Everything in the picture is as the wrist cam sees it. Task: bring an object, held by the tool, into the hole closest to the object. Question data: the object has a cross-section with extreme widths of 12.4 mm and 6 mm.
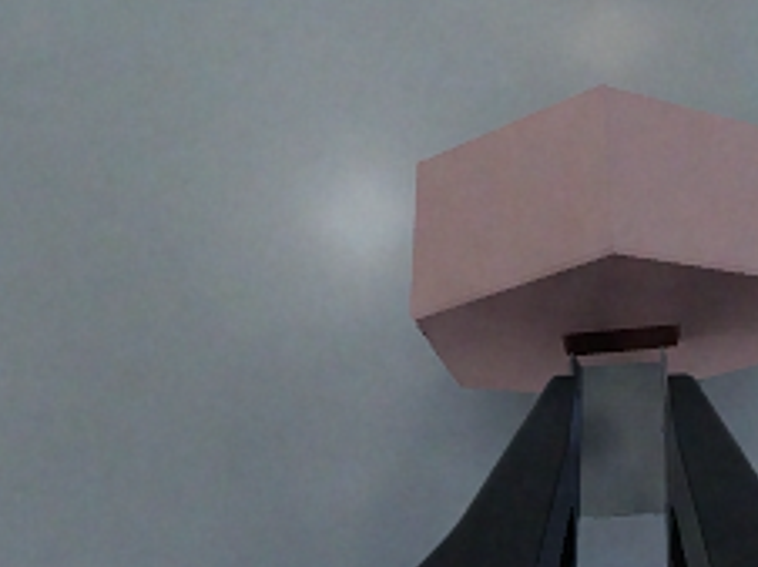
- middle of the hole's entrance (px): (621, 340)
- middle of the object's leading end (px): (619, 357)
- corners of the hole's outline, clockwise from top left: (560, 334), (680, 323), (678, 346), (566, 356)
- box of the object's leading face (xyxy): [569, 346, 668, 368]
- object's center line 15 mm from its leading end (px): (620, 474)
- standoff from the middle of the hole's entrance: 2.4 mm
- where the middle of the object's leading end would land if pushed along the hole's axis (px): (618, 340)
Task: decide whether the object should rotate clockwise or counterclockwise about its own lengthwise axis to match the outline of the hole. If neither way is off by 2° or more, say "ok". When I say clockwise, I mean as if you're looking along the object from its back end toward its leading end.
clockwise
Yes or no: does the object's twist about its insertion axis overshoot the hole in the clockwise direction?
No
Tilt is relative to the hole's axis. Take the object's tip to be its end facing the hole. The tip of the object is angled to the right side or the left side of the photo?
It is angled to the right side.
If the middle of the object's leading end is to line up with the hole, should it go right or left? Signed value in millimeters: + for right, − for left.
0.5
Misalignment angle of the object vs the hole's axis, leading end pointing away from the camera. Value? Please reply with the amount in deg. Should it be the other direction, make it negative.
1
